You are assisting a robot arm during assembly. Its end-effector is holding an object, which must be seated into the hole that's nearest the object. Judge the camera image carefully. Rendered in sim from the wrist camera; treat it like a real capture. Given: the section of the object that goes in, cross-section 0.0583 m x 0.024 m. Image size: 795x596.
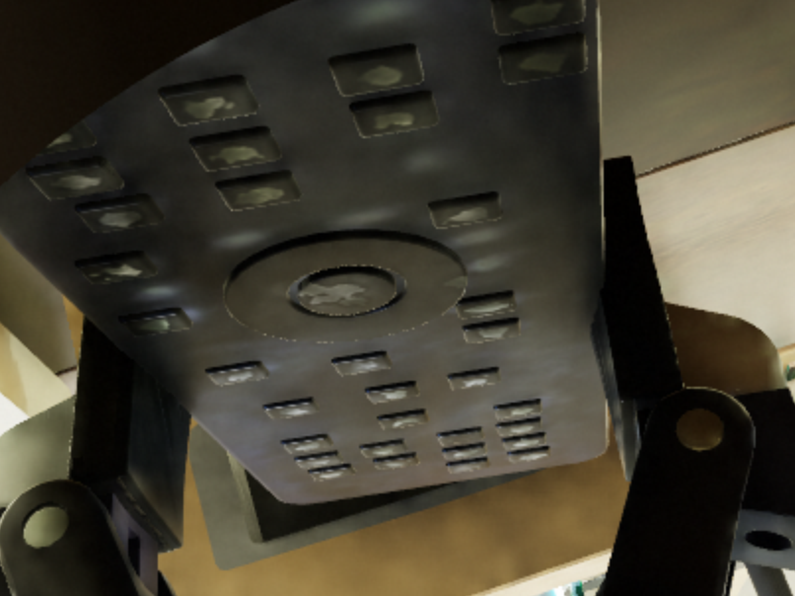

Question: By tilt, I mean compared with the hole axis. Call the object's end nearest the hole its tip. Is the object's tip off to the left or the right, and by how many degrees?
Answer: The right, 2.8°

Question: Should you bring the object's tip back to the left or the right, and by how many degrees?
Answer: The left, 2.8°

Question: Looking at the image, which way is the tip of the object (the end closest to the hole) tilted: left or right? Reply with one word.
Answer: right

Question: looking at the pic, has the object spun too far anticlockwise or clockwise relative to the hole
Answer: clockwise

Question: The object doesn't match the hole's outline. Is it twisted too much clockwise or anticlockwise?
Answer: clockwise

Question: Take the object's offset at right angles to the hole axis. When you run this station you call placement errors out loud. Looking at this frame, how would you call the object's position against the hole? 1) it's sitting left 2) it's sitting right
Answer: 2

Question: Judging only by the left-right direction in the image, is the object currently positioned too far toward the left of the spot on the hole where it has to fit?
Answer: No

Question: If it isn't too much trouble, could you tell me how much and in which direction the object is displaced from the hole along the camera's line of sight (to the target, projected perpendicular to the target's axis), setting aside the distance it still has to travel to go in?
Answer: 5 mm toward the camera

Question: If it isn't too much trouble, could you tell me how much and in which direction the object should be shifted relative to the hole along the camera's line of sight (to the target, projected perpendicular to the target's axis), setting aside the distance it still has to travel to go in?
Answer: 5 mm away from the camera

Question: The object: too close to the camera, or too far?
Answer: Too close
